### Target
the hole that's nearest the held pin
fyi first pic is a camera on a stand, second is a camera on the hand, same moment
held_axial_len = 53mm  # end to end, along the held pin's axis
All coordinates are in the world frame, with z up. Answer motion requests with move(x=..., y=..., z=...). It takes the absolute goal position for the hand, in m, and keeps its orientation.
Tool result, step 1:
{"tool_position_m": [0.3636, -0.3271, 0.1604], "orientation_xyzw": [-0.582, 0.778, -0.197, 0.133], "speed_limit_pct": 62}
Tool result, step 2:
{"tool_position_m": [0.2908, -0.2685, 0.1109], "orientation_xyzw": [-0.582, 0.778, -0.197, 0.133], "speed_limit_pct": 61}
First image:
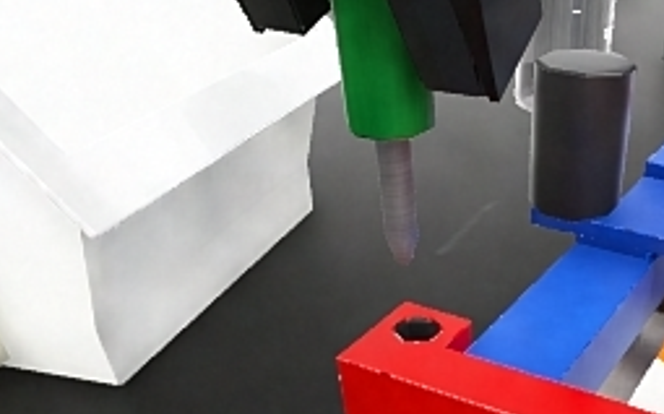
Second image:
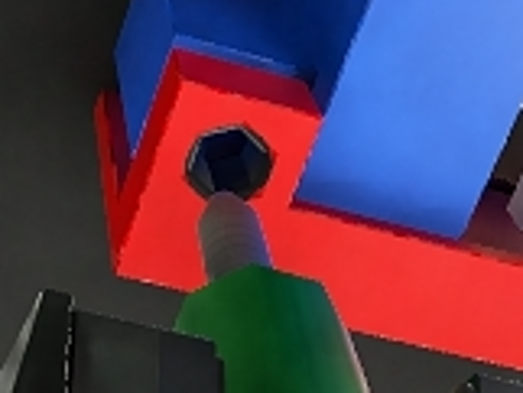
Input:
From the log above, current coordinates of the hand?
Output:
[0.2908, -0.2685, 0.1109]

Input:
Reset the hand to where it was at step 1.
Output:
move(x=0.3636, y=-0.3271, z=0.1604)

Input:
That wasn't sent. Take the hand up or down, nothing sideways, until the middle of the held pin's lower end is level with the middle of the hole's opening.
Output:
move(x=0.2908, y=-0.2685, z=0.0980)
